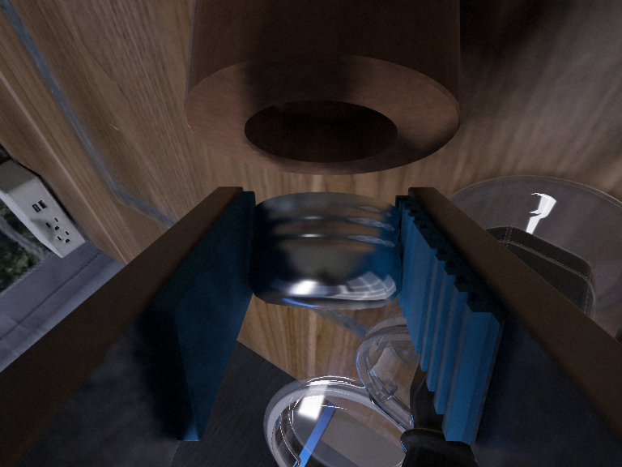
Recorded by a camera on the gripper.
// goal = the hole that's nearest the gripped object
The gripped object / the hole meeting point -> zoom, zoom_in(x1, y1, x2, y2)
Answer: zoom_in(180, 30, 470, 320)
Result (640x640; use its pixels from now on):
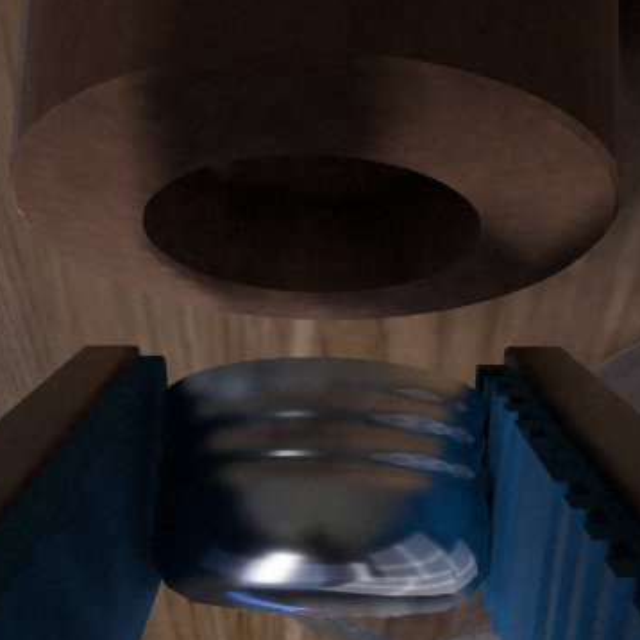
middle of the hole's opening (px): [310, 238]
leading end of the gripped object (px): [322, 412]
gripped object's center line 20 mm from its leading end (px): [317, 604]
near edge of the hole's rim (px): [311, 154]
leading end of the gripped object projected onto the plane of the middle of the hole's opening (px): [328, 246]
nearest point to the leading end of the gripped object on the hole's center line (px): [304, 408]

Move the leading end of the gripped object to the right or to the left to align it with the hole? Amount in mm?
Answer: left, 2 mm

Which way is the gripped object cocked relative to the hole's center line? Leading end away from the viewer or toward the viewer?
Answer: away

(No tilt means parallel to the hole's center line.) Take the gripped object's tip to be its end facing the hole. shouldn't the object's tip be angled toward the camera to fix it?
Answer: yes

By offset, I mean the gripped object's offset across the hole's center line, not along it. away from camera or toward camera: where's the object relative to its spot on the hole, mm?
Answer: away from camera, 2 mm

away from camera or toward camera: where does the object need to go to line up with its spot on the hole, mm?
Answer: toward camera, 2 mm

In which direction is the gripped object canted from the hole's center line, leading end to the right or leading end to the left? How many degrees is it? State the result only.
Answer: 0 deg

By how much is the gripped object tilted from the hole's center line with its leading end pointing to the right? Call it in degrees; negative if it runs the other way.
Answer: 0
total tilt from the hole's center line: 6 deg
